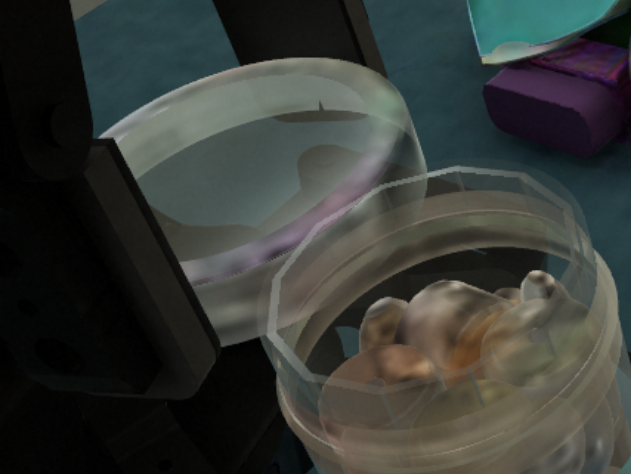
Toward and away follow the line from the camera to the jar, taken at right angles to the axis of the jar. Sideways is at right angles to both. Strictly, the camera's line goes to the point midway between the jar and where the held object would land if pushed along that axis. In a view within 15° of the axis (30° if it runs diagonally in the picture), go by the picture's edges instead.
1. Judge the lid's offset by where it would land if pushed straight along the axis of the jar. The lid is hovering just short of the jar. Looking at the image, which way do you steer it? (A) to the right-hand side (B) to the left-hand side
A
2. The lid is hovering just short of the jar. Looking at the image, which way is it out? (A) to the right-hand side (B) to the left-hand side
B
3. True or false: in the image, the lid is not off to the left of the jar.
False
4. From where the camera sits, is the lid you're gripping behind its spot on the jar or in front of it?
Behind
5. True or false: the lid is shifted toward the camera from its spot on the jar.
False
